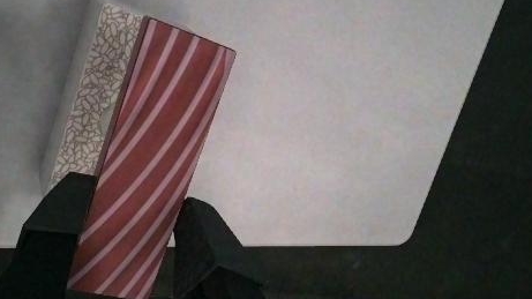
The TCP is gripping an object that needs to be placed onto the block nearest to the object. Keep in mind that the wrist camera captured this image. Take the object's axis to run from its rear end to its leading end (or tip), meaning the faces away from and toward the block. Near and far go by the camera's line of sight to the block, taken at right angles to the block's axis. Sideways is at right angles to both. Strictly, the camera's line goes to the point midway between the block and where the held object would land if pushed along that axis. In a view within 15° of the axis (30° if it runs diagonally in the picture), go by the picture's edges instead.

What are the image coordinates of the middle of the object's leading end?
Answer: [143, 160]
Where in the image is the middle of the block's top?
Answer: [122, 124]
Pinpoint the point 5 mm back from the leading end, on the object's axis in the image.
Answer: [146, 166]
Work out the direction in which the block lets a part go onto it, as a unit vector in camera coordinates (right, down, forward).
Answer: [-0.34, -0.42, 0.84]
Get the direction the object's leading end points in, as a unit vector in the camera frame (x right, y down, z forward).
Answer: [-0.27, -0.31, 0.91]
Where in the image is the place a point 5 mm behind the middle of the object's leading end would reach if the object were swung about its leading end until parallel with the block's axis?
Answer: [147, 168]
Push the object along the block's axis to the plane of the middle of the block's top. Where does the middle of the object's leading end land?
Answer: [120, 120]
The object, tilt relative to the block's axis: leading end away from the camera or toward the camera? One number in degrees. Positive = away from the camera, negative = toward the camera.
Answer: 9
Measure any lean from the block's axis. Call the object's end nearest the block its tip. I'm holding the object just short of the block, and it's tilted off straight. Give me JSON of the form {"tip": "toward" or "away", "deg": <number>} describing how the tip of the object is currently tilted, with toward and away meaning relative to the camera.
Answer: {"tip": "away", "deg": 9}
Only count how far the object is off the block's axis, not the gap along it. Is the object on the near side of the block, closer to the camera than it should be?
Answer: Yes
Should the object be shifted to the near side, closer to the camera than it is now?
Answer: No
